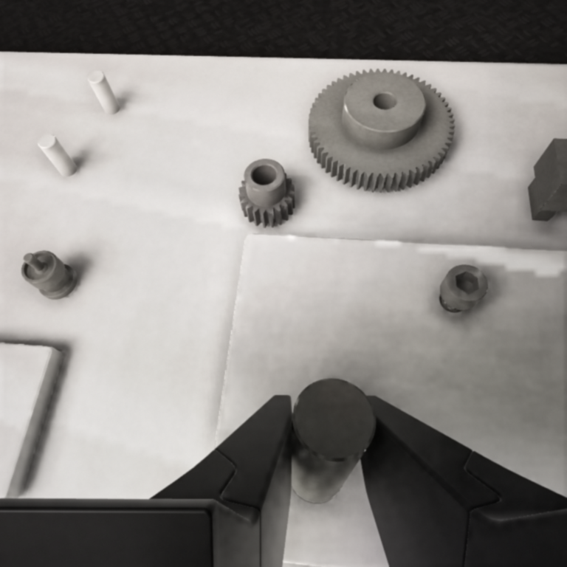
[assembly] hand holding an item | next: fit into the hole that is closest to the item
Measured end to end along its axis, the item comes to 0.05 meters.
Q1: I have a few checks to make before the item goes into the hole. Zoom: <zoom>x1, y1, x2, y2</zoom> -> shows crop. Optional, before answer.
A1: <zoom>240, 380, 400, 540</zoom>
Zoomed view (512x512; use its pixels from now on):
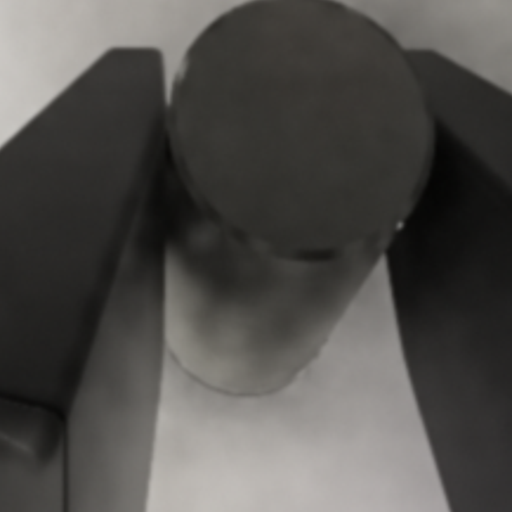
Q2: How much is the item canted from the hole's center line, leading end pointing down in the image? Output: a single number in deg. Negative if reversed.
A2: 10
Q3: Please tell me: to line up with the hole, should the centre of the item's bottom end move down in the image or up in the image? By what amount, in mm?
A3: Up, 0.1 mm
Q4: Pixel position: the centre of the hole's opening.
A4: x=244, y=292
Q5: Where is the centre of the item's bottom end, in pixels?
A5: x=243, y=291
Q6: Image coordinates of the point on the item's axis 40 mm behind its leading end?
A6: x=286, y=163
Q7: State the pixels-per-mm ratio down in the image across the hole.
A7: 11.7
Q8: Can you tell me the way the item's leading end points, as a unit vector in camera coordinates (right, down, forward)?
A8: [-0.01, 0.56, 0.83]
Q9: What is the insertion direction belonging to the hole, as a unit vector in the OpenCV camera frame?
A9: [0.05, 0.42, 0.91]
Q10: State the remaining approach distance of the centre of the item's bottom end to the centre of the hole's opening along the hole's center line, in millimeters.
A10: Can't tell exactly when looking along the axis: probably 0 to 14 mm. A look from the side would help.
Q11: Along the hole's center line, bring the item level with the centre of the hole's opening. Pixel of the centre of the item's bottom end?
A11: x=241, y=293
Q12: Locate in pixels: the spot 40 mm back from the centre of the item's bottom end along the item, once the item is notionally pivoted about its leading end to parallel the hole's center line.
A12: x=255, y=273
